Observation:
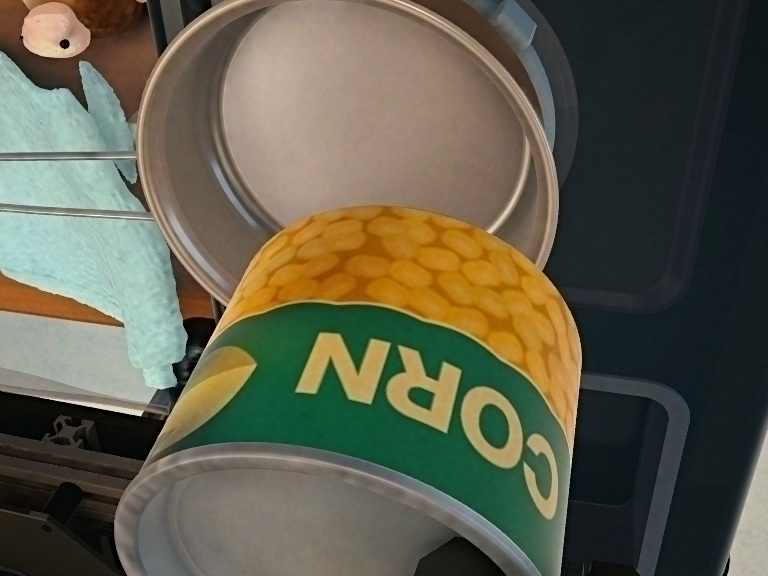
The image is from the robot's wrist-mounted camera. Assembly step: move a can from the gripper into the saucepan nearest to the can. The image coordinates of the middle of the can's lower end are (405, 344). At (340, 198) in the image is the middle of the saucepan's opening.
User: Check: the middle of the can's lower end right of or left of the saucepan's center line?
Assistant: Right

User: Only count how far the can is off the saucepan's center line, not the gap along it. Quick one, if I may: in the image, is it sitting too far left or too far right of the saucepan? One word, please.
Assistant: right

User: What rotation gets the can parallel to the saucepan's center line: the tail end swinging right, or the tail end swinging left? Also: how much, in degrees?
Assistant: Left, 1°

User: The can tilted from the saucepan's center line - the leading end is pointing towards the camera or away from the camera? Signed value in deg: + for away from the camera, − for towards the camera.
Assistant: -4

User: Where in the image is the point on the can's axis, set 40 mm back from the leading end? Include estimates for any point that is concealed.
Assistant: (352, 518)

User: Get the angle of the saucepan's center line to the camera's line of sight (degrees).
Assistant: 35°

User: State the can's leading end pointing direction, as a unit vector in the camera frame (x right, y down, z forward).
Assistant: [0.23, -0.65, 0.73]

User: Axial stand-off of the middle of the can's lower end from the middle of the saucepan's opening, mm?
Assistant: 40 mm

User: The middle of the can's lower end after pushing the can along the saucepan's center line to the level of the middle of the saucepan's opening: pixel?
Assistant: (442, 231)

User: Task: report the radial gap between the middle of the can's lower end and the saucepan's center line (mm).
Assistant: 24 mm
